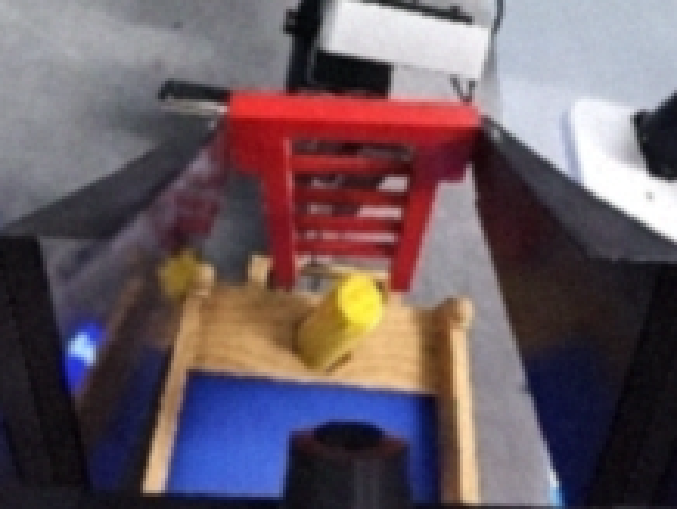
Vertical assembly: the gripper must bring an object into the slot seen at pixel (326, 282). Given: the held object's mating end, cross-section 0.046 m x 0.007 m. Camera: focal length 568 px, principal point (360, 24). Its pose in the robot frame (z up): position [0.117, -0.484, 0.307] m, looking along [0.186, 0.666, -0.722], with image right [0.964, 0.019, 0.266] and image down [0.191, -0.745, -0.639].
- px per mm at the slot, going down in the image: 2.6

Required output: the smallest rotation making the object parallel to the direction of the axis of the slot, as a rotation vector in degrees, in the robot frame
[4, 13, 0]

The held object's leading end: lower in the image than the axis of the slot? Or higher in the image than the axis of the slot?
lower

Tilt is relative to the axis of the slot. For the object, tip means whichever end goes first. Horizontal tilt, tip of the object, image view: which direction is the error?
Right

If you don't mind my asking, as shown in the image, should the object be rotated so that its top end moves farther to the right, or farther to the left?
Its top end should move 12.6° farther to the right.
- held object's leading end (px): (342, 284)

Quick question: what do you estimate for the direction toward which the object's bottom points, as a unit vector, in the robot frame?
[0.22, -0.07, -0.97]

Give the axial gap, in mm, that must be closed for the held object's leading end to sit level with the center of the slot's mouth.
Unclear at this size: probably 22 to 48 mm. A closer look would settle it.

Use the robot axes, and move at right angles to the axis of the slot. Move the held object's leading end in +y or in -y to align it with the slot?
+y
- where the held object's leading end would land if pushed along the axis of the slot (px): (326, 305)
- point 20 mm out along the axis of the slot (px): (338, 265)

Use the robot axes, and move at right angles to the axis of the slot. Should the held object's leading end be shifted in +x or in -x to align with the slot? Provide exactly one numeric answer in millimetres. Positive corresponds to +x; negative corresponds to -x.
-0.5
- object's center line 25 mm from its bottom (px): (344, 253)

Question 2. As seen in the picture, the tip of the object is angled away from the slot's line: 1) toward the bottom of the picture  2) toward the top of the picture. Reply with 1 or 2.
1

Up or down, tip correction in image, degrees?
Up 4.4°
